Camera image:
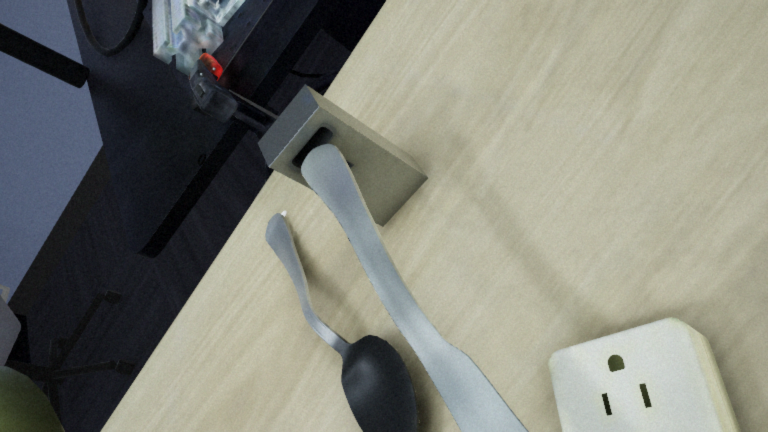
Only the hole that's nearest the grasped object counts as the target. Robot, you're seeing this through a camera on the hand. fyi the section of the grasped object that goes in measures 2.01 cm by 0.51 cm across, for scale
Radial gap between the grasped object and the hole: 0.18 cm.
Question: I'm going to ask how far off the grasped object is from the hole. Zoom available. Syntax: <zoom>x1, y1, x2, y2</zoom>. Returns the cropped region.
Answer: <zoom>260, 100, 430, 270</zoom>
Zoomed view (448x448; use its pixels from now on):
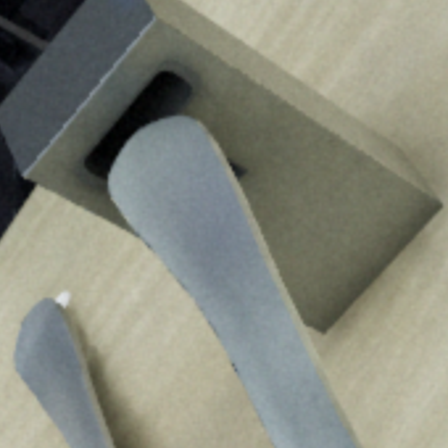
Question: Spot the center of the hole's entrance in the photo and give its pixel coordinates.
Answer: (138, 127)
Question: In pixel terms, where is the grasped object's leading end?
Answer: (143, 134)
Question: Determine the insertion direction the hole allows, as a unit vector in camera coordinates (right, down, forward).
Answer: [-0.38, -0.61, 0.70]
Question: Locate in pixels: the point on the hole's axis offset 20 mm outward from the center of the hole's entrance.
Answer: (174, 191)
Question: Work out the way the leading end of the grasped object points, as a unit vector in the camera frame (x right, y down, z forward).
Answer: [-0.41, -0.63, 0.66]
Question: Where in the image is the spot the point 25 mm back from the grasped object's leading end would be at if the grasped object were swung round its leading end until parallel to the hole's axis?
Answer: (188, 216)
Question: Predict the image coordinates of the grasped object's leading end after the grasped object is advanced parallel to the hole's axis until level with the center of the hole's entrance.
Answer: (137, 125)
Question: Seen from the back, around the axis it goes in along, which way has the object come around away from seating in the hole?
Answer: Clockwise
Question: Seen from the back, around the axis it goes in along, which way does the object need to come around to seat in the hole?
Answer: Counterclockwise
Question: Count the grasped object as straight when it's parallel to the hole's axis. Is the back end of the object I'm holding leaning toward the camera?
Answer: No.
